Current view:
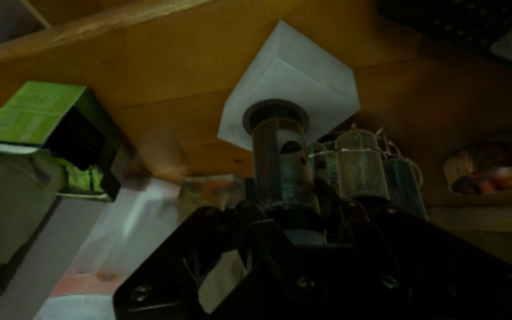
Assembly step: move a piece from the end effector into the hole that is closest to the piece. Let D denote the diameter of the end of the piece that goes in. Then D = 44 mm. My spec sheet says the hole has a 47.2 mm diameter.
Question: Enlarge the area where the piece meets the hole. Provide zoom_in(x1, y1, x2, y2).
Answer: zoom_in(180, 90, 360, 270)
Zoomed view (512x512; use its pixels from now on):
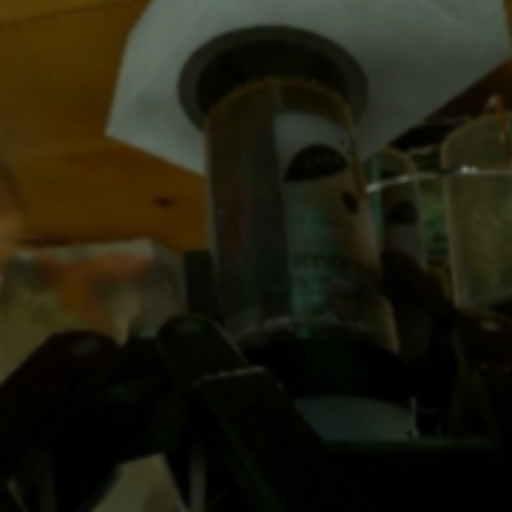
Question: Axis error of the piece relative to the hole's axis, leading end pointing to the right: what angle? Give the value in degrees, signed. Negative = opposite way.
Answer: -7
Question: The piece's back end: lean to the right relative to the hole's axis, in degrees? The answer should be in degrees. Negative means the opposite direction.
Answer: 7
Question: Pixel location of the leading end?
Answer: (276, 127)
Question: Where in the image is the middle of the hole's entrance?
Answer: (271, 97)
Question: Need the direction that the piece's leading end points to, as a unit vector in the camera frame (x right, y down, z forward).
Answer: [-0.03, -0.80, 0.60]
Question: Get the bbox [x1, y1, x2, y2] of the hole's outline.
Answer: [195, 40, 348, 145]
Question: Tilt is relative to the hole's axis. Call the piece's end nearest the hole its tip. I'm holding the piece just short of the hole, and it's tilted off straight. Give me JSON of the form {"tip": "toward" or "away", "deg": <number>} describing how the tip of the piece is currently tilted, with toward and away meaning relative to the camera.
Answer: {"tip": "away", "deg": 3}
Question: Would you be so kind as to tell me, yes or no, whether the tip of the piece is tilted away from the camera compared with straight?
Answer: Yes
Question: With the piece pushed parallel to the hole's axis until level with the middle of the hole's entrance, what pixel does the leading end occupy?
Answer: (278, 98)
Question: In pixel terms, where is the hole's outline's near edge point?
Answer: (275, 40)
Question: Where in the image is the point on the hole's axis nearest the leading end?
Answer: (269, 126)
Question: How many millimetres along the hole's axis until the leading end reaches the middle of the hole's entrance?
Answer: 11 mm
